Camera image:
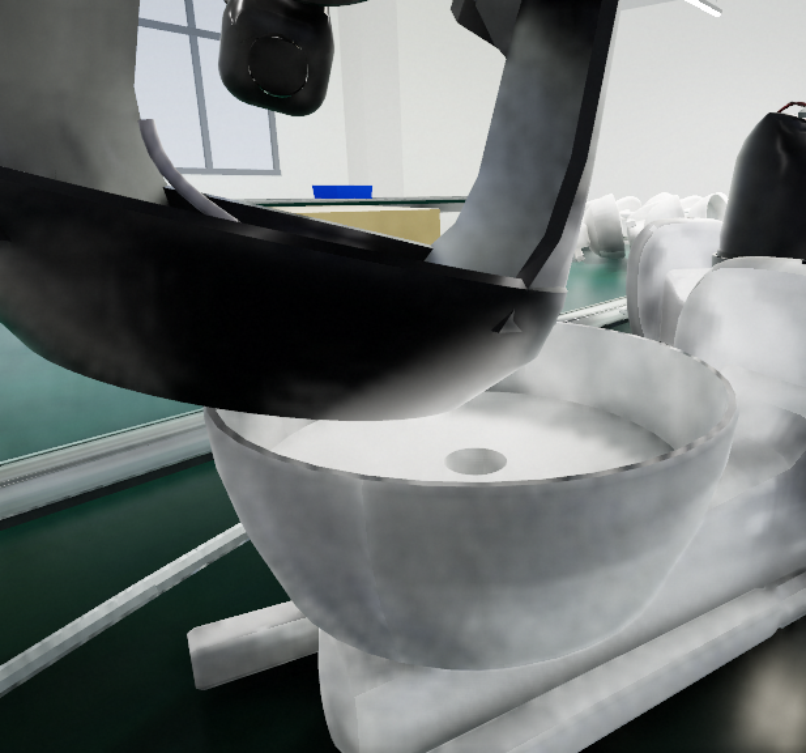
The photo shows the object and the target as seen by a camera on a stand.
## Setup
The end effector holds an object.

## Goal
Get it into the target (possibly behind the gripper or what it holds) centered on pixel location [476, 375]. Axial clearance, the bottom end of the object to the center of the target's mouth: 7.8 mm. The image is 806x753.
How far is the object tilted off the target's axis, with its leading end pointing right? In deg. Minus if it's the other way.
-13
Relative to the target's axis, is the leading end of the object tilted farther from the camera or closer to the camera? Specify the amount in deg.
Closer, 3°
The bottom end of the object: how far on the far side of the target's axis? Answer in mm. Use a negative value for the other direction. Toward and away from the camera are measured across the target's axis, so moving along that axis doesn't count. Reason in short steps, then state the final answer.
Leading end at [272, 350], target at [476, 375]
Gap along the axis ≈ 7.8 mm
Pushed straight in, it lands at [277, 397]
Its miss has a component of 11.5 px closer to the camera
Scale that way ≈ 1.75 px/mm
Offset = 11.5 / 1.75 = 6.6 mm
Answer: -6.6
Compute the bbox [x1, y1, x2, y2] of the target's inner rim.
[216, 324, 728, 480]
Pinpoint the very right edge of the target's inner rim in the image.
[697, 363]
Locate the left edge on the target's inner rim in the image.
[220, 388]
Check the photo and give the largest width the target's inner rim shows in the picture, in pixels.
513 px
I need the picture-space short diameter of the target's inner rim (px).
157 px
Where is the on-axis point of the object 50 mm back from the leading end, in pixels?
[325, 12]
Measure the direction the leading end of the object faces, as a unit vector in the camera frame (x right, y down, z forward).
[-0.22, 0.95, 0.20]
